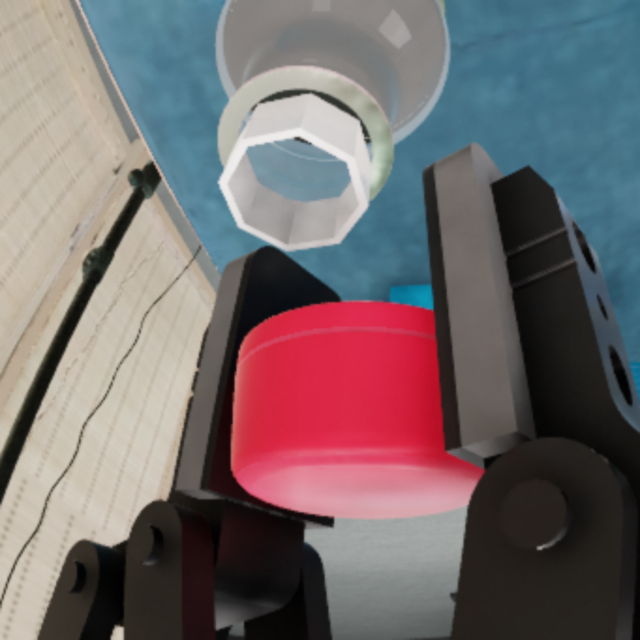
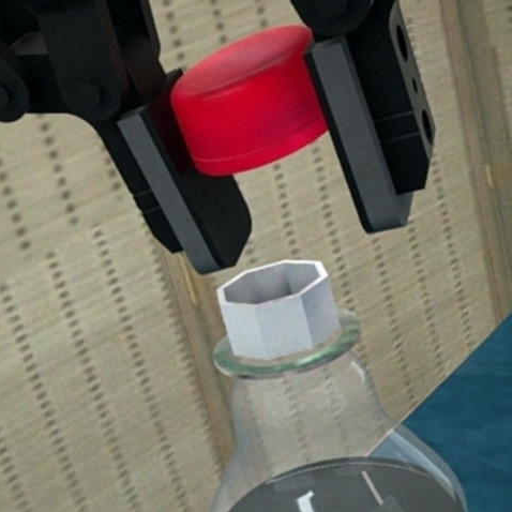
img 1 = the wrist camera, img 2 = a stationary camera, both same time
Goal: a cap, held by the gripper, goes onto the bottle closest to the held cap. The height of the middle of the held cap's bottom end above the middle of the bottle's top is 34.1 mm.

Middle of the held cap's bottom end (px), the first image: [367, 368]
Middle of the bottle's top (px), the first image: [292, 194]
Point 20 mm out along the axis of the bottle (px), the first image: [271, 278]
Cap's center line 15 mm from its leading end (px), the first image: [365, 488]
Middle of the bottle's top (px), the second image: [270, 282]
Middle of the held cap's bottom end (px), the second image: [269, 133]
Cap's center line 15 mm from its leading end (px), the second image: [239, 63]
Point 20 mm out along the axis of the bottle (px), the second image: [247, 196]
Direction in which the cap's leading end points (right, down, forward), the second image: [0.44, 0.80, 0.40]
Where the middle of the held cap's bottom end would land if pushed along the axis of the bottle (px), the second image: [309, 293]
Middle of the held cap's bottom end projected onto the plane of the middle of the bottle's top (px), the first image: [376, 200]
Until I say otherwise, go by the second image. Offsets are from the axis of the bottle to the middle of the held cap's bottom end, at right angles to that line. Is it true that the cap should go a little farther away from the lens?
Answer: Yes
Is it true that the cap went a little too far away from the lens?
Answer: No
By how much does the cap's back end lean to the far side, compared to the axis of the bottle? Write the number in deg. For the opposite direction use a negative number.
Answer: -7.1
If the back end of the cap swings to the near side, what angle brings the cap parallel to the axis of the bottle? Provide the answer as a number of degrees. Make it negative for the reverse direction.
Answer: -7.1
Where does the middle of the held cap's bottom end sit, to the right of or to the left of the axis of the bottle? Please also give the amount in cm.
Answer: Right, 0.7 cm
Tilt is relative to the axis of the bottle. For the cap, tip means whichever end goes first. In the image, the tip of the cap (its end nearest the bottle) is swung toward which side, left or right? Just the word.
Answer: right
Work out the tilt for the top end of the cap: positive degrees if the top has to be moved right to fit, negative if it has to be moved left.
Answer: +8.4°
